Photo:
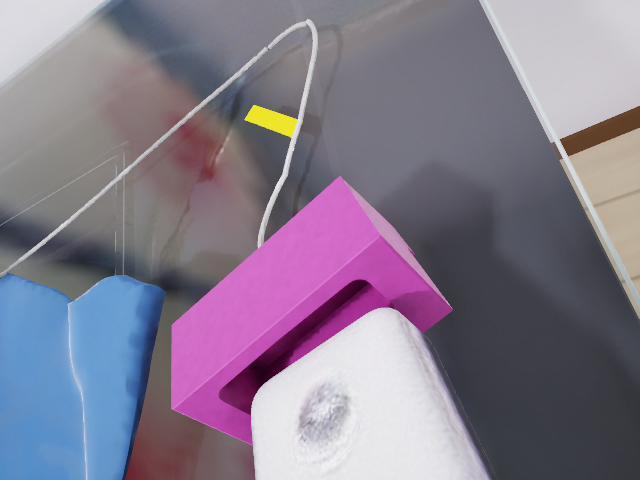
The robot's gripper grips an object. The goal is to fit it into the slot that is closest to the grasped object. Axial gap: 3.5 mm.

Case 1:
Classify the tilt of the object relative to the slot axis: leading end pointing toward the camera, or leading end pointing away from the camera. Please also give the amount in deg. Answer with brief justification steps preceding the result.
If it were straight, the object would be seen about 49° from end-on
It's seen about 53° from end-on
Its back end leans 53 - 49 = 4° away from the camera, so its leading end points toward the camera
So: Toward, 4°

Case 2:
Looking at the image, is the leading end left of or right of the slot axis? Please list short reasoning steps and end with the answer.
Leading end at (334, 357), slot at (309, 354)
Gap along the axis ≈ 3.5 mm
Pushed straight in, it lands at (331, 351)
Its miss has a component of 22.3 px right
Scale that way ≈ 2.55 px/mm
Offset = 22.3 / 2.55 = 8.7 mm
So: Right

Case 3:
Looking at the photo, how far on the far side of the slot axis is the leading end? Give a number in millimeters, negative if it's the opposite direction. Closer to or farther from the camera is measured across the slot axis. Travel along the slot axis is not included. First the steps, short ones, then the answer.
Leading end at (334, 357), slot at (309, 354)
Gap along the axis ≈ 3.5 mm
Pushed straight in, it lands at (331, 351)
Its miss has a component of 4.3 px away from the camera
Scale that way ≈ 1.73 px/mm
Offset = 4.3 / 1.73 = 2.5 mm
So: 2.5

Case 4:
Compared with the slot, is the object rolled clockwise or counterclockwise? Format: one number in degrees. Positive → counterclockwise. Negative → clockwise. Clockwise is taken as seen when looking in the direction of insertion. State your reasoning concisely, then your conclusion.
Across its leading end, its midline runs from (278, 394) to (394, 317)
Matched to the slot, that would run from (278, 394) to (394, 317)
So it's rolled about 0°
So: 0

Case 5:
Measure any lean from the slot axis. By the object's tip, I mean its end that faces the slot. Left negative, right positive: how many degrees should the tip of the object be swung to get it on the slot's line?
-5°

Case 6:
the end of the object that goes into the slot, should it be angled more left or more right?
left

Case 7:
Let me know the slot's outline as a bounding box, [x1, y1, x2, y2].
[211, 273, 405, 423]

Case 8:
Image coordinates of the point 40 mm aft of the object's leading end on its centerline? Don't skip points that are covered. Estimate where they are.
(359, 456)

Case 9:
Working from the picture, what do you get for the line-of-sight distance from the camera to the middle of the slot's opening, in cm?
18.9 cm

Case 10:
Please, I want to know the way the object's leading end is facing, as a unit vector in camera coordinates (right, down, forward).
[-0.19, -0.60, 0.78]

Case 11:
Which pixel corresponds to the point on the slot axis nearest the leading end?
(311, 361)

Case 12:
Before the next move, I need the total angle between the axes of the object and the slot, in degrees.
6°
